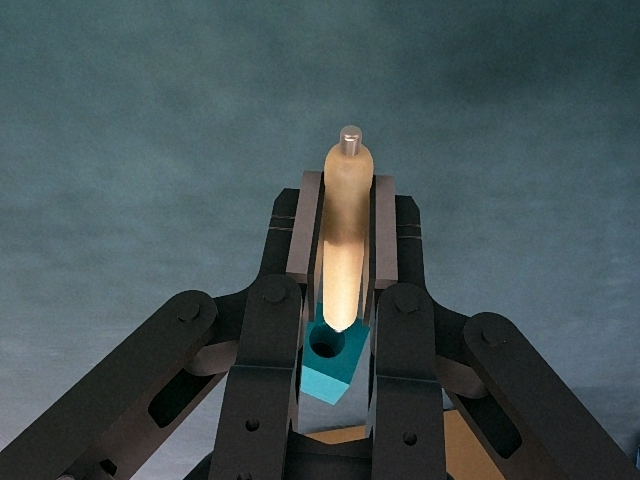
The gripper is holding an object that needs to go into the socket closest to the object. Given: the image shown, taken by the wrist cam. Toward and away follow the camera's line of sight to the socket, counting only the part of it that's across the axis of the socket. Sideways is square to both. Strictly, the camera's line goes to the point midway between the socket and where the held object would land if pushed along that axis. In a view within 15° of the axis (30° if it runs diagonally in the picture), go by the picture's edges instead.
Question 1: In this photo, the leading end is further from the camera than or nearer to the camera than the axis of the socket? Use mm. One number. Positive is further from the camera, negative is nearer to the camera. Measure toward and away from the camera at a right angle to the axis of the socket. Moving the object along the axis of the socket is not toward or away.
5.2
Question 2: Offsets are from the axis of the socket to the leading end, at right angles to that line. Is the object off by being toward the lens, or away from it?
Away from the lens, 5.2 mm.
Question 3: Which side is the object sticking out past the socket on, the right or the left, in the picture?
right
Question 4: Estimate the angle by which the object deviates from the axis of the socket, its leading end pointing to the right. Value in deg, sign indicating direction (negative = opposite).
9.5
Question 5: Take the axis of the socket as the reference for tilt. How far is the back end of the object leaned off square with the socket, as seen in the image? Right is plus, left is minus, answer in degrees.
-9.5°
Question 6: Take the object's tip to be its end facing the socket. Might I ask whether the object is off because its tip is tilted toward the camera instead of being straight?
Yes
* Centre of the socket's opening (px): (327, 339)
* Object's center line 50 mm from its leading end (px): (343, 252)
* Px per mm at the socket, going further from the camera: 2.5
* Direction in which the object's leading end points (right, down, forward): [0.00, 0.63, 0.78]
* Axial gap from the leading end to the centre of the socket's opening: 1.9 mm
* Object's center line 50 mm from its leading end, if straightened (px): (358, 285)
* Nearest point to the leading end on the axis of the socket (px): (327, 338)
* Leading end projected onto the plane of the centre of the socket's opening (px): (338, 330)
